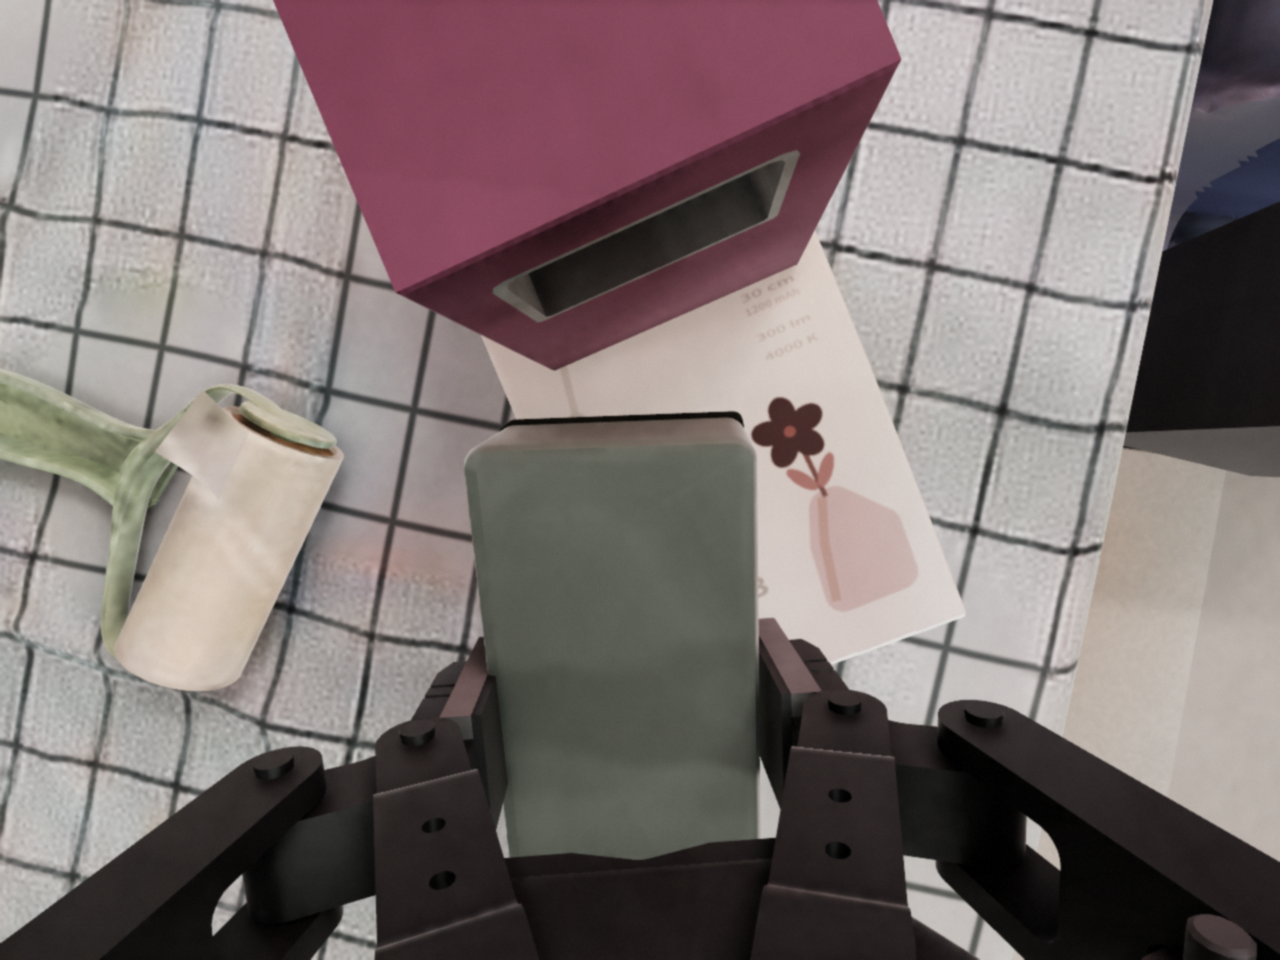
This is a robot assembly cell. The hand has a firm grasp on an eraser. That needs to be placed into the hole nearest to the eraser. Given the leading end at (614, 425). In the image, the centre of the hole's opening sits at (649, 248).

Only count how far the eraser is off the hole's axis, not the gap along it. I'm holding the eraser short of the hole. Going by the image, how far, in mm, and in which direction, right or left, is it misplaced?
18.1 mm, left
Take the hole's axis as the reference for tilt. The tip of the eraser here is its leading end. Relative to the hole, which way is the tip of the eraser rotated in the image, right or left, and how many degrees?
Right, 20 degrees
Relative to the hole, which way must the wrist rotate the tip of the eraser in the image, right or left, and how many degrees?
Left, 20 degrees
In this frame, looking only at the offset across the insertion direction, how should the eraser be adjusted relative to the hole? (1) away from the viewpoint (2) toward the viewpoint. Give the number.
1
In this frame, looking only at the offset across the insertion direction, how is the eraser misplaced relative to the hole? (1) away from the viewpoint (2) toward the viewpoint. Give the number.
2
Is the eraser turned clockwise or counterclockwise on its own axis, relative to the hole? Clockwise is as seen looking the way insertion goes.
counterclockwise
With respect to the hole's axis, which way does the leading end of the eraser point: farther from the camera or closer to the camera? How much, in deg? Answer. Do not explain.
closer, 14°
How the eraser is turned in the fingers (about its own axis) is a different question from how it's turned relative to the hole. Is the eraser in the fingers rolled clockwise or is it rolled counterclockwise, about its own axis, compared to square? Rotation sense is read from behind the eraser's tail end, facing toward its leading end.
counterclockwise
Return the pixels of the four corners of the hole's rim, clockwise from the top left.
(502, 285), (786, 155), (769, 218), (544, 318)
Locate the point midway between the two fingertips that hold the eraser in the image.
(631, 679)
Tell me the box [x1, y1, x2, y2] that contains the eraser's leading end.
[461, 407, 752, 448]
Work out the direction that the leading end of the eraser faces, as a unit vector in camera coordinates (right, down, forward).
[-0.05, -0.97, -0.26]
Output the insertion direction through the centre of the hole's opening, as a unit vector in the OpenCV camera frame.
[-0.38, -0.92, -0.01]
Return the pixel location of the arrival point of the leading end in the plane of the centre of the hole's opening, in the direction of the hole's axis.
(555, 284)
